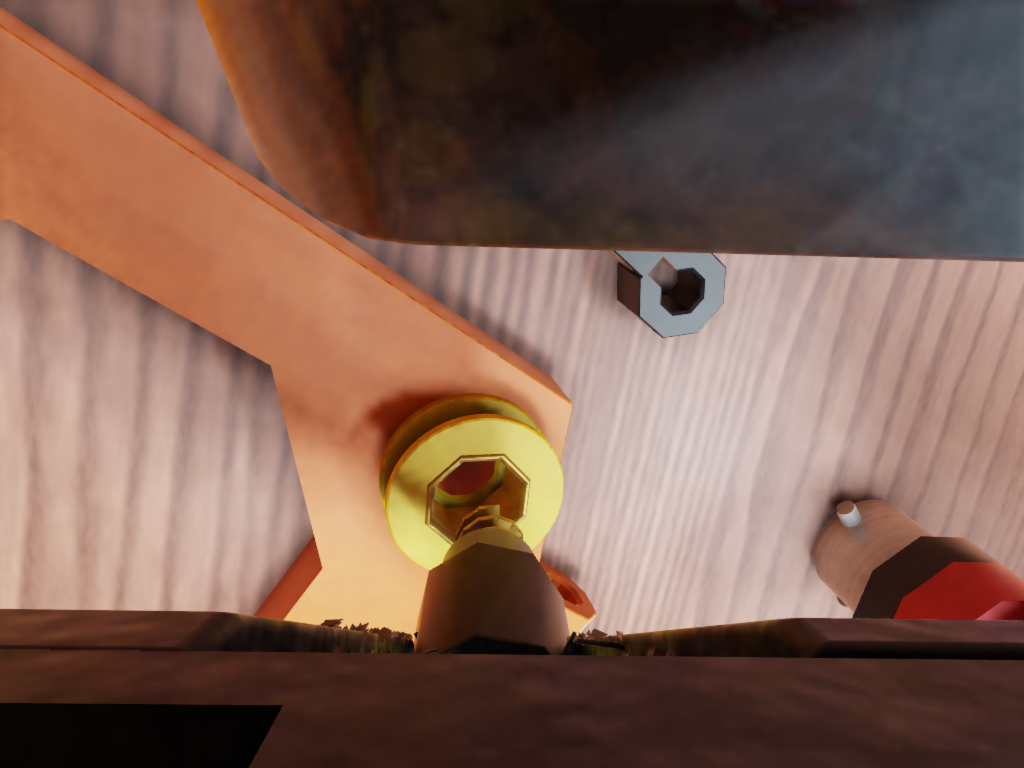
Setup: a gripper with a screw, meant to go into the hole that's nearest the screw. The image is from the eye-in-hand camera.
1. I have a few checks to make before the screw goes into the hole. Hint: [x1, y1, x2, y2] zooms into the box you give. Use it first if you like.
[340, 368, 740, 768]
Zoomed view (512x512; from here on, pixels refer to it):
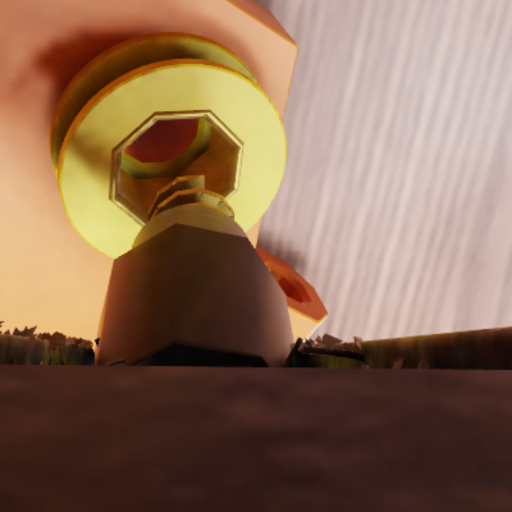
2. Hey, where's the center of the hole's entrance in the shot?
(177, 171)
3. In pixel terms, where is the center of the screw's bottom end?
(191, 211)
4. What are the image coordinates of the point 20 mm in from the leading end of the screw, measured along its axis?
(191, 277)
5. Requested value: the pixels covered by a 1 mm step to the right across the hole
6.9
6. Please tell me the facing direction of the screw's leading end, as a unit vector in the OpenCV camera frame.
[-0.03, -0.23, 0.97]
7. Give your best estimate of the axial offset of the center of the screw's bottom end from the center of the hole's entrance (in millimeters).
4.2
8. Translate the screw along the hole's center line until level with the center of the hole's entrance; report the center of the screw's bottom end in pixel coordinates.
(184, 196)
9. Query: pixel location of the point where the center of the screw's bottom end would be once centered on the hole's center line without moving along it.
(184, 187)
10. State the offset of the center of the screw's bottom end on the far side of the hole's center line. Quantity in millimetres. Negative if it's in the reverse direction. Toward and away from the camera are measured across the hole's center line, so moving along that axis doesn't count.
4.4
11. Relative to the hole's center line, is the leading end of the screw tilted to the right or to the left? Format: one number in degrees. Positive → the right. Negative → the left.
9
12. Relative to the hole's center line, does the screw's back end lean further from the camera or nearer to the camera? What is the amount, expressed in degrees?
15° nearer
